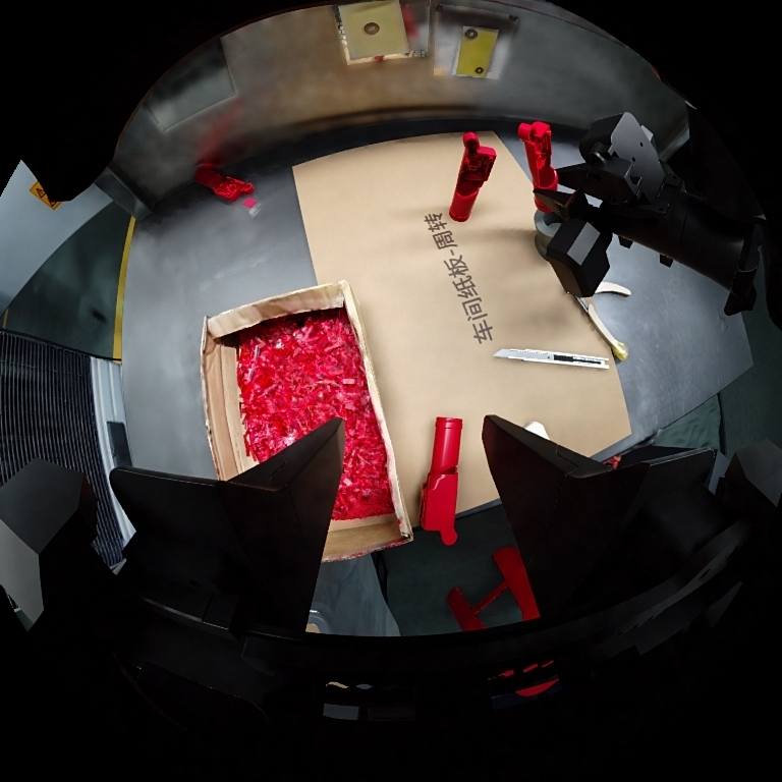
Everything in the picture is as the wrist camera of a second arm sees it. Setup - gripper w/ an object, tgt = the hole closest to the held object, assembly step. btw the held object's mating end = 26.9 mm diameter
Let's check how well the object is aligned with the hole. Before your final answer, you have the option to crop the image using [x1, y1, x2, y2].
[490, 130, 610, 250]
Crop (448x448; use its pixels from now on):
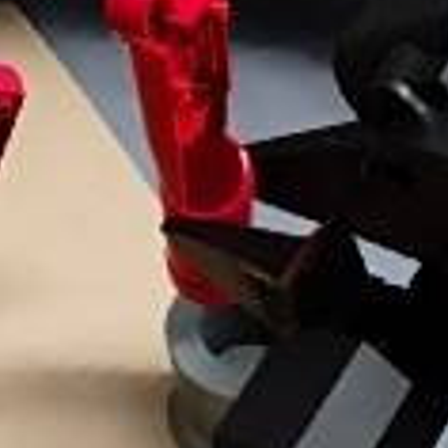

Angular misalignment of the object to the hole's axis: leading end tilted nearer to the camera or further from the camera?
further

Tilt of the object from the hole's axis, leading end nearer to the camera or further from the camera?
further

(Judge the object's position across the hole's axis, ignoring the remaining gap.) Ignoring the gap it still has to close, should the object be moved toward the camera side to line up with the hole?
Yes

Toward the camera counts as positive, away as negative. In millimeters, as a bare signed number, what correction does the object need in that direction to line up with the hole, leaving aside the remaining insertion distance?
11.7

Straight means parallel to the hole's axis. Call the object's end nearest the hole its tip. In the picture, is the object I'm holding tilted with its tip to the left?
Yes

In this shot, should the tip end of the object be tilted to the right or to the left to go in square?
It should be tilted to the right.

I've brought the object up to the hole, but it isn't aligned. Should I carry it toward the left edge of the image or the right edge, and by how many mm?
The right edge, 7.4 mm

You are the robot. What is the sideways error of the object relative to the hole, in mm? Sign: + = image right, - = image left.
-7.4 mm
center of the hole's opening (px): [244, 328]
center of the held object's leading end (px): [210, 273]
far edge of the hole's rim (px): [237, 291]
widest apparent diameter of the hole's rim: 94 px
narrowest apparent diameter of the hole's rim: 75 px
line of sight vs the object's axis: 35°
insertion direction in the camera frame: [0.54, 0.08, 0.84]
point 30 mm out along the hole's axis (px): [234, 269]
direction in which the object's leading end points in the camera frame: [0.46, 0.01, 0.89]
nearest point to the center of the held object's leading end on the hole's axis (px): [239, 301]
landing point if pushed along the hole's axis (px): [216, 300]
